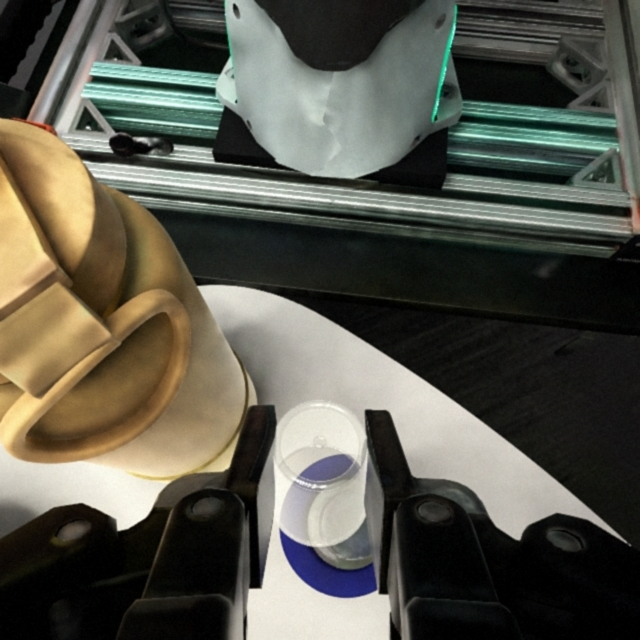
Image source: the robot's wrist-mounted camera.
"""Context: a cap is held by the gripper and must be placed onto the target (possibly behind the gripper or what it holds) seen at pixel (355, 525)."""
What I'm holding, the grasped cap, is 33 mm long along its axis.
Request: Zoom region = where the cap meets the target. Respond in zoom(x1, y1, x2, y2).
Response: zoom(200, 380, 430, 610)
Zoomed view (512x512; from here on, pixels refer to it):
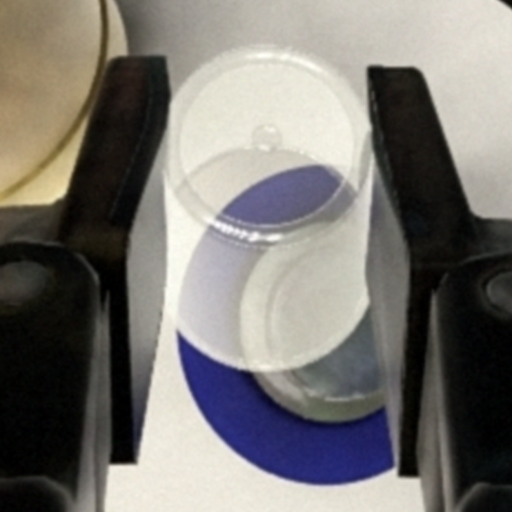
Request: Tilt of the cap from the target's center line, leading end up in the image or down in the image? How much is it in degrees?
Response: Down, 16.0 degrees
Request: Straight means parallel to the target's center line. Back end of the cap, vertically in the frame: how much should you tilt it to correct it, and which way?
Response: 16.0°, down
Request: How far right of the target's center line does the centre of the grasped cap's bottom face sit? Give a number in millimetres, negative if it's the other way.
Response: -10
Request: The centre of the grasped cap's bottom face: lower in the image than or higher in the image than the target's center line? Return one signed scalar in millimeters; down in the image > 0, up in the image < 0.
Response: -8
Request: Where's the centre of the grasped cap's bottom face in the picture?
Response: (265, 250)
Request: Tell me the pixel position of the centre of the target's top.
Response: (345, 323)
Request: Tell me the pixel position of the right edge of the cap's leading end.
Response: (378, 251)
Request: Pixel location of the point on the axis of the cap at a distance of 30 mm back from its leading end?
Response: (266, 150)
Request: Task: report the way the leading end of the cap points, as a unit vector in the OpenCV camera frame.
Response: [-0.01, 0.62, 0.79]
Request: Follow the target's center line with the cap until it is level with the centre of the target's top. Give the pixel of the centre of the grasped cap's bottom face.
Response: (265, 253)
